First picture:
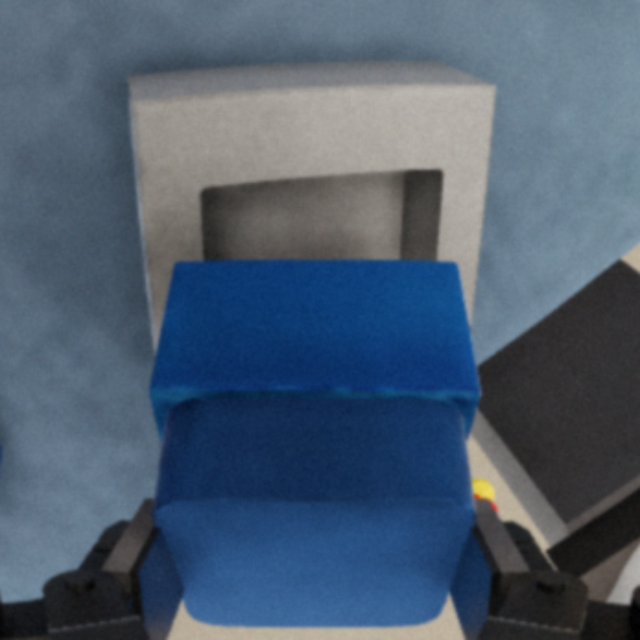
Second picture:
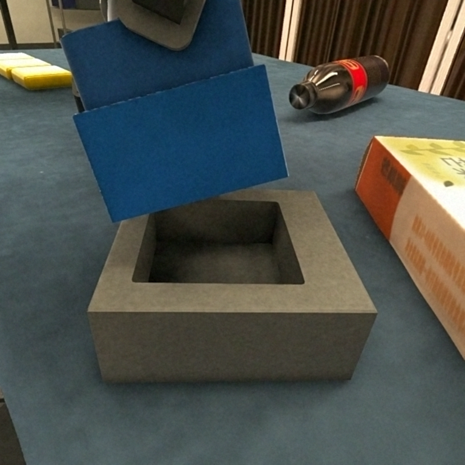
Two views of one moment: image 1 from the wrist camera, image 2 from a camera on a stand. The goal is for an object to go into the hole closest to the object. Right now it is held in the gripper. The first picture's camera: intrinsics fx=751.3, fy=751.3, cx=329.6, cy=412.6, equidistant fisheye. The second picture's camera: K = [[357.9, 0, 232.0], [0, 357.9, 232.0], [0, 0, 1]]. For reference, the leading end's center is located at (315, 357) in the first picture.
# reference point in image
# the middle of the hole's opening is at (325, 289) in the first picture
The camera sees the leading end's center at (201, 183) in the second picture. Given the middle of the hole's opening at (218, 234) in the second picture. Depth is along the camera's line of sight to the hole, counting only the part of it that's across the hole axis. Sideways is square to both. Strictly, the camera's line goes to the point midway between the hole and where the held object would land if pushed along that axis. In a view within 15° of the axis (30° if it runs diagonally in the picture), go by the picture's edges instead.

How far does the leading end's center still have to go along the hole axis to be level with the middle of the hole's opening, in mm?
21 mm
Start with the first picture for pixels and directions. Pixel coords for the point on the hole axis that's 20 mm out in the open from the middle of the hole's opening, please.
(347, 323)
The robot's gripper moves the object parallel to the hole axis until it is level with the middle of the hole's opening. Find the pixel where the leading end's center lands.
(295, 319)
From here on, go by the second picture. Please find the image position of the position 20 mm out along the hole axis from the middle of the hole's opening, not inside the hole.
(220, 194)
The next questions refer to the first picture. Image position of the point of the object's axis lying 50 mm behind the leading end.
(315, 534)
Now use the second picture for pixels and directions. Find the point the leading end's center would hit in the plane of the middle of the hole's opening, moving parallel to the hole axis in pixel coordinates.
(200, 223)
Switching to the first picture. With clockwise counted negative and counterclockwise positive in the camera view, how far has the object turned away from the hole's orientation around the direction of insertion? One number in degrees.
+2°
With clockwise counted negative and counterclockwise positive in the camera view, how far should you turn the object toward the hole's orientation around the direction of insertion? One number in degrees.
-2°
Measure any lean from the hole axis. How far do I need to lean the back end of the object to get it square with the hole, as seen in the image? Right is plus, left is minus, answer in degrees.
21°
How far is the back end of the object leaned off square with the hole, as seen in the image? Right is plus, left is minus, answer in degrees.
-21°
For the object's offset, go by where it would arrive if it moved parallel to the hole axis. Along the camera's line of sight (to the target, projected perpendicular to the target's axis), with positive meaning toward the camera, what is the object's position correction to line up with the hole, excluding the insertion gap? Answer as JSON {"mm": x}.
{"mm": 3}
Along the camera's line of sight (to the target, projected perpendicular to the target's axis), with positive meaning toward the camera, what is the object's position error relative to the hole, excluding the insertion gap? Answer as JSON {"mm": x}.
{"mm": -3}
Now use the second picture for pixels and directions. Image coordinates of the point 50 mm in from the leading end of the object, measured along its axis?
(166, 58)
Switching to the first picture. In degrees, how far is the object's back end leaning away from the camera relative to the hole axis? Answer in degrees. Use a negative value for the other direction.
9
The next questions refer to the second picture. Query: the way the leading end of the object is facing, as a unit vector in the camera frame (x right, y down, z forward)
[0.25, 0.91, 0.32]
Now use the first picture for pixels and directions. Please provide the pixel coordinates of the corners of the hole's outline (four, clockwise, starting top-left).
(198, 186), (444, 168), (426, 374), (215, 406)
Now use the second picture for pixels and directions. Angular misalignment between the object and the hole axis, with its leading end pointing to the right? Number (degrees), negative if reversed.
17
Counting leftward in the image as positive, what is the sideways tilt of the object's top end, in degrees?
17°
